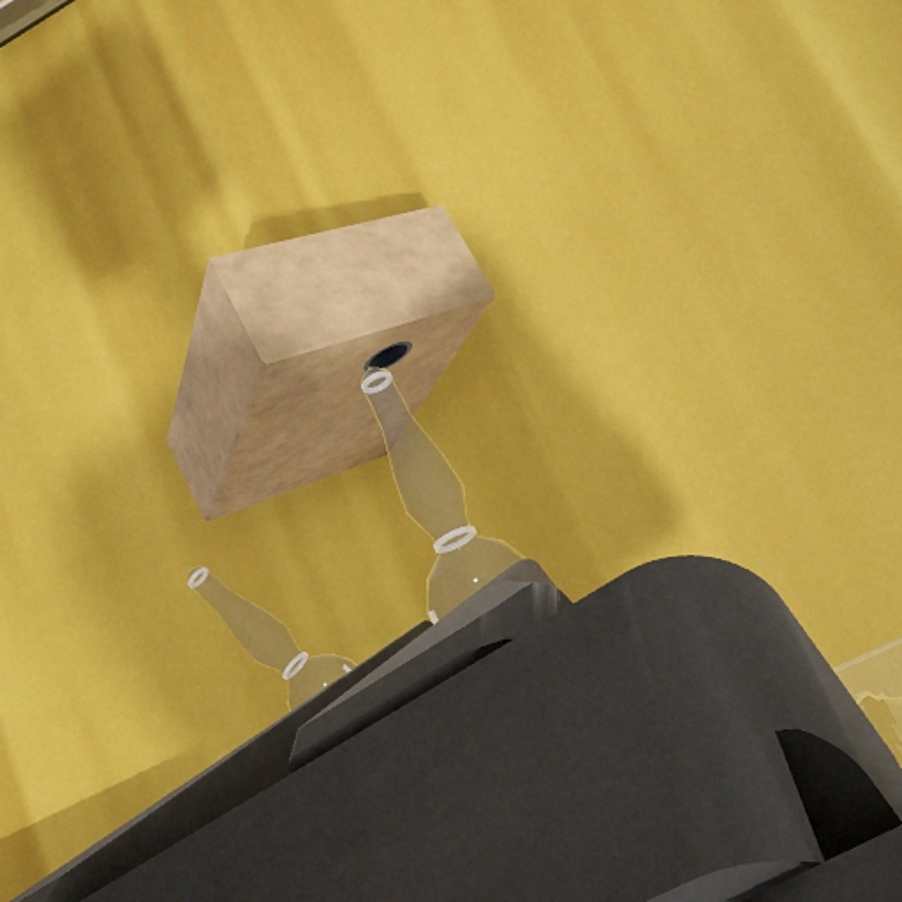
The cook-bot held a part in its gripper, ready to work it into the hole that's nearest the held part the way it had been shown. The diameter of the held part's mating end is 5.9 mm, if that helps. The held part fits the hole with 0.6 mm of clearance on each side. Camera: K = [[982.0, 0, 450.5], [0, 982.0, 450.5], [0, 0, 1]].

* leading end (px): (369, 367)
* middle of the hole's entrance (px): (388, 357)
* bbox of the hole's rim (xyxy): [368, 344, 407, 369]
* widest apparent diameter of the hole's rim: 44 px
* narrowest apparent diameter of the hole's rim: 16 px
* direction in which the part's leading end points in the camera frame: [-0.43, -0.82, 0.38]
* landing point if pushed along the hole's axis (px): (366, 361)
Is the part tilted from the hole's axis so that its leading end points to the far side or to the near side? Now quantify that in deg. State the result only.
far side, 8 deg
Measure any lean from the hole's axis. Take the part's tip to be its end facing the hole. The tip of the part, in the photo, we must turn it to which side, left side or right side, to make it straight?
left
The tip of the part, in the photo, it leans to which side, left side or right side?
right
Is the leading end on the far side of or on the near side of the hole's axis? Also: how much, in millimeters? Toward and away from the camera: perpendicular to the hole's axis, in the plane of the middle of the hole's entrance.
near side, 3.0 mm
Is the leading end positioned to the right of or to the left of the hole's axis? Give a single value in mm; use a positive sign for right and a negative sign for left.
-3.4
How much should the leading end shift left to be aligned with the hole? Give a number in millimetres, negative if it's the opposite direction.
-3.4
